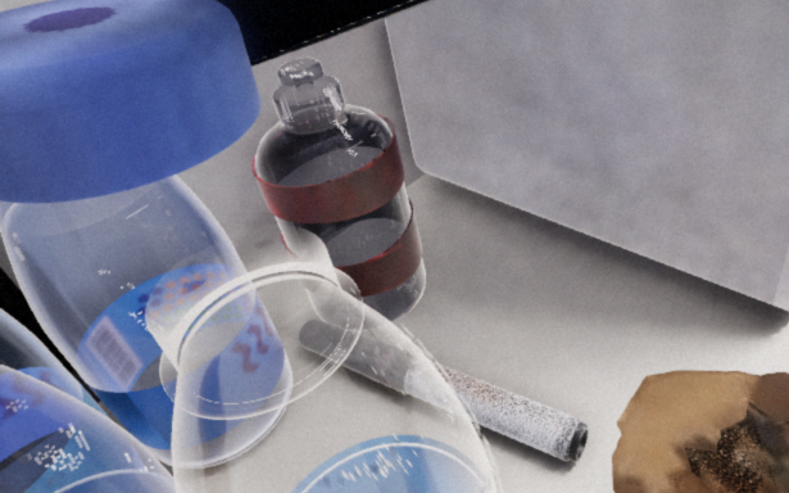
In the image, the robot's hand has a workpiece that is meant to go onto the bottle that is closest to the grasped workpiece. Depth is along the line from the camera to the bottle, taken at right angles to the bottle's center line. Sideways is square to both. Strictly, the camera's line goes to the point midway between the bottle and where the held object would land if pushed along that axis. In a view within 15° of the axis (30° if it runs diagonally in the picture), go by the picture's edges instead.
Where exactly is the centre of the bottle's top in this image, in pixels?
[264, 327]
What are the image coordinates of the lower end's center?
[124, 130]
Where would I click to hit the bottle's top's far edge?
[235, 276]
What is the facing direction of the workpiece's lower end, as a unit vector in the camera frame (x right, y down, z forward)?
[0.03, 0.81, 0.59]
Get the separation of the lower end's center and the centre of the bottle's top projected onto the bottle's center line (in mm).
38 mm
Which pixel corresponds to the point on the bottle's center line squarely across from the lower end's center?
[156, 117]
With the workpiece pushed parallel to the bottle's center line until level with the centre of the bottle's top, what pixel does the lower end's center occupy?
[242, 341]
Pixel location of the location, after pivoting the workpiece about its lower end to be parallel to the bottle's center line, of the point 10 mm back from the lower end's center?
[79, 49]
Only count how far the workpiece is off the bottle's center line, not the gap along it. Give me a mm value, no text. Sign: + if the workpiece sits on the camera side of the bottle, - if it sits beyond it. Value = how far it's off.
1
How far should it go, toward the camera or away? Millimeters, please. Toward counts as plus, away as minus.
-1 mm
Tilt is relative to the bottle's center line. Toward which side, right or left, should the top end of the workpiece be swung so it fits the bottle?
left
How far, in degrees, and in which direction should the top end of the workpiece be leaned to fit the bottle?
3.8° to the left
